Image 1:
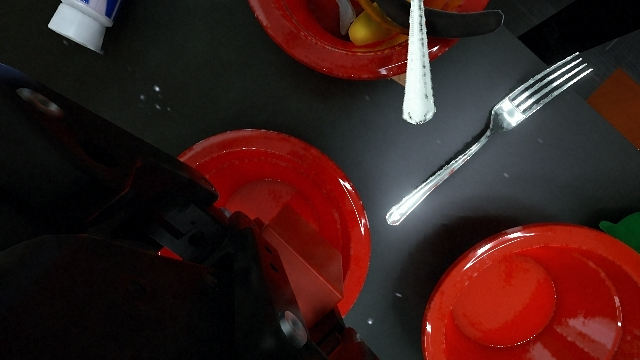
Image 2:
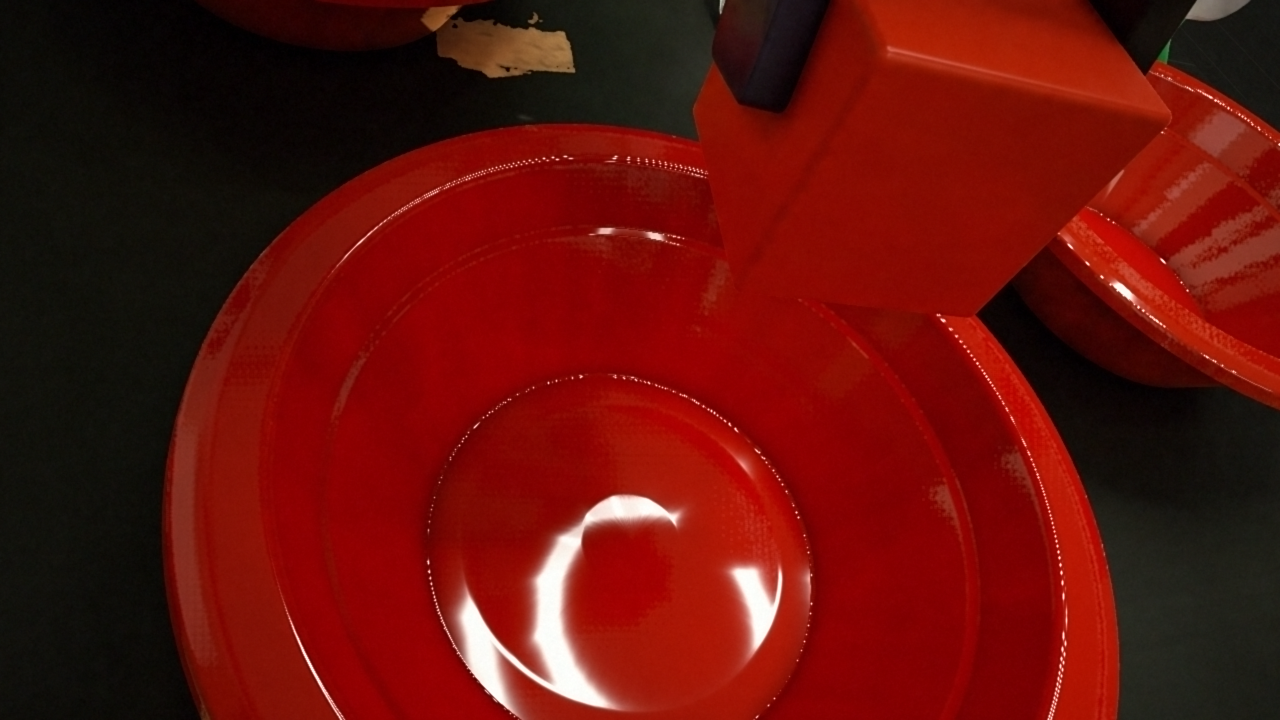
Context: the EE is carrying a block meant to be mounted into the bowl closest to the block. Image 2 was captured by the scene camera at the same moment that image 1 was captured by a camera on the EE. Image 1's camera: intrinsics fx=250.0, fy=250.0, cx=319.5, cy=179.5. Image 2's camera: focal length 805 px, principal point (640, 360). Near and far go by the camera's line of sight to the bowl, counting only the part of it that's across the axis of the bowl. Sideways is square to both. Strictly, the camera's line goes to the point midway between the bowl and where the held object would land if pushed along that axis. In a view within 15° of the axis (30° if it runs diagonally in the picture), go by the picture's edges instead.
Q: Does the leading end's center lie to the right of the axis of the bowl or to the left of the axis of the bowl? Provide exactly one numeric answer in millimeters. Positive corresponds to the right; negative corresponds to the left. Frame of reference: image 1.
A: 33.8
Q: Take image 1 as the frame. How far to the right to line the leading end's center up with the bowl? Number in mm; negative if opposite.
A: -33.8
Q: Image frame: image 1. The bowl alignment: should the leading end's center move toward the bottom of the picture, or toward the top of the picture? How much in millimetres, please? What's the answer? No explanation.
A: 10.2 mm down
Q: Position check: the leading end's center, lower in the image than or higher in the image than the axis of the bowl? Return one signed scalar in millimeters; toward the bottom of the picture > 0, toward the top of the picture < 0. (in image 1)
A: -10.2
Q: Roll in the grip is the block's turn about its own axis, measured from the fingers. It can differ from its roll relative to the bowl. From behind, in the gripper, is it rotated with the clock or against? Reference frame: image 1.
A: against
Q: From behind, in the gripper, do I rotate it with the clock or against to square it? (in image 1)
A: with
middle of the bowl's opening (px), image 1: (252, 248)
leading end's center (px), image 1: (289, 253)
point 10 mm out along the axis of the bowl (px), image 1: (248, 253)
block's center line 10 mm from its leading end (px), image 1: (286, 260)
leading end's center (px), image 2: (825, 212)
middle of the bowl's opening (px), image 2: (706, 437)
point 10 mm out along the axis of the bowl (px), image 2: (727, 410)
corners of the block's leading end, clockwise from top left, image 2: (689, 110), (897, 148), (972, 322), (731, 295)
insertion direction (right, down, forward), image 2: [-0.30, 0.56, 0.77]
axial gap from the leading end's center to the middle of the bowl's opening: 31.0 mm
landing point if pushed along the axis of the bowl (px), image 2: (756, 314)
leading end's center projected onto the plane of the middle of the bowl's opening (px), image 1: (297, 235)
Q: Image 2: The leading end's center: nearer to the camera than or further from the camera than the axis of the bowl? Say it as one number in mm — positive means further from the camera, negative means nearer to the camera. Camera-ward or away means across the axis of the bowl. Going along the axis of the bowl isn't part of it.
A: 34.8
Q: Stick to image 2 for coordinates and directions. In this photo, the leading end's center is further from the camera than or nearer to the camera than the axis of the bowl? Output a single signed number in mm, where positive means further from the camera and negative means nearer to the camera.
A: 34.8
